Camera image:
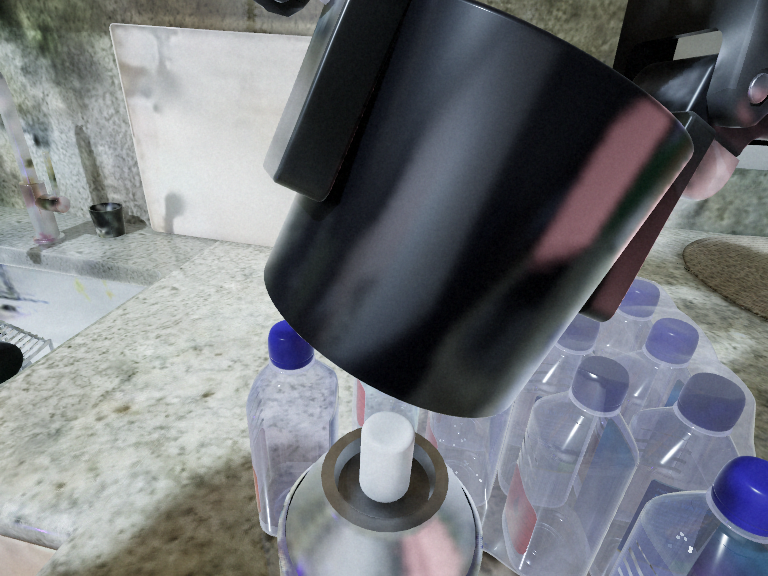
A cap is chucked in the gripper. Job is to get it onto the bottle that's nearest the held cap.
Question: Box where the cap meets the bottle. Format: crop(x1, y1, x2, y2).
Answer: crop(160, 80, 620, 540)
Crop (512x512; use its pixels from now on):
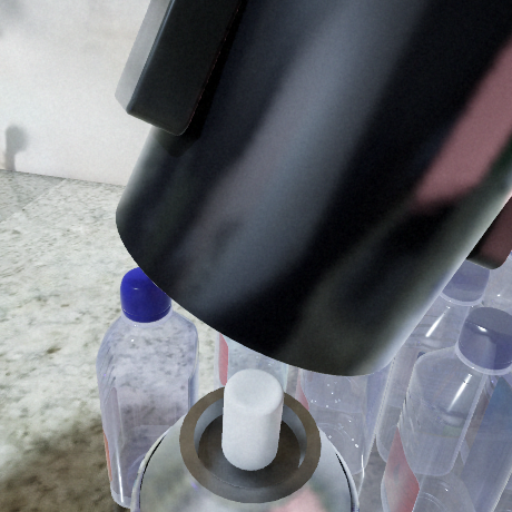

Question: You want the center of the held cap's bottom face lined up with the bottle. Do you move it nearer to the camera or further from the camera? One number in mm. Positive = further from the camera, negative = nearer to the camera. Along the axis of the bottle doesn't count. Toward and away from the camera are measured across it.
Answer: -0.1

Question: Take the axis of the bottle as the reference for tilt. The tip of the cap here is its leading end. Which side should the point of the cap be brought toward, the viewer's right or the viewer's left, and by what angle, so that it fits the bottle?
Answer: The viewer's right, 23.2°

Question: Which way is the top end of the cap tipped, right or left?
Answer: It's tipped right.

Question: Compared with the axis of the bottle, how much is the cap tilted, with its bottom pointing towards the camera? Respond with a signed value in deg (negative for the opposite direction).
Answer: 7.9

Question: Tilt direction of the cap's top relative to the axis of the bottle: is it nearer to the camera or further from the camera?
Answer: Further

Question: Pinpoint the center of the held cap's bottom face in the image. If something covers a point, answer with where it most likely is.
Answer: [260, 265]

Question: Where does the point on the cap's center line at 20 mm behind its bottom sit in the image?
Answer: [318, 163]

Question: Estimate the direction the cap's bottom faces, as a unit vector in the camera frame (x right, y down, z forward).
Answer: [-0.45, 0.83, 0.33]

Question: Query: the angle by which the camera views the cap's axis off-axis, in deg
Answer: 68.0

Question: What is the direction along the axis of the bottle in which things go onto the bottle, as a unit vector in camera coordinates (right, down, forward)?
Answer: [-0.05, 0.88, 0.47]

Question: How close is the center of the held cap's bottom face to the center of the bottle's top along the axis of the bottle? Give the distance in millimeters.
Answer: 28.3 mm

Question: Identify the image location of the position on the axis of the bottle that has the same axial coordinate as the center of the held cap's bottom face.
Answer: [263, 266]

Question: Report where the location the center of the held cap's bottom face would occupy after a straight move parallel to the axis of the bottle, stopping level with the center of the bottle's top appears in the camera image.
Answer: [251, 386]
